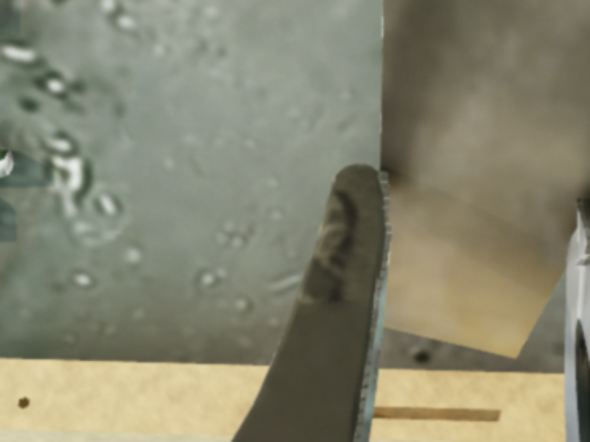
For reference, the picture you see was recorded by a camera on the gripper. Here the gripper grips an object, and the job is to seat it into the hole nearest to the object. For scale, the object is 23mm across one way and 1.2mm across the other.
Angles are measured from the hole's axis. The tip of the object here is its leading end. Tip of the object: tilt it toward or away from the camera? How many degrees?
Toward, 10°
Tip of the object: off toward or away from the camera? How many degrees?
Away, 10°
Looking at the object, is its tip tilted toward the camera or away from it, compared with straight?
away
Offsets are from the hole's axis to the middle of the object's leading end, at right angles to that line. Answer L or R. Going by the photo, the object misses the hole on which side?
R
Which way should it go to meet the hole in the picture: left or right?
Left
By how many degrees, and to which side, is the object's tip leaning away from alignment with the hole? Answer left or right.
2 degrees, left
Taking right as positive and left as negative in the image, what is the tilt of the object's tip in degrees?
-2°
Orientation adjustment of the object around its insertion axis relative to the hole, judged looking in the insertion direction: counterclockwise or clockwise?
counterclockwise
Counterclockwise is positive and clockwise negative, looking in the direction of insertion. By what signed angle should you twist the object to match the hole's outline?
+12°
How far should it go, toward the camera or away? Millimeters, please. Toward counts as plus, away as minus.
+9.5 mm
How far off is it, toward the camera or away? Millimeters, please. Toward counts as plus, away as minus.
-9.5 mm
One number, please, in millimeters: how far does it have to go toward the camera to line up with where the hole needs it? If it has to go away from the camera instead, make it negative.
+9.5 mm
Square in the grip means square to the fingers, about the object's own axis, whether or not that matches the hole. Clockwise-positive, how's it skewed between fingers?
+9°
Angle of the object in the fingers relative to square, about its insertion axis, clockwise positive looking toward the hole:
+9°
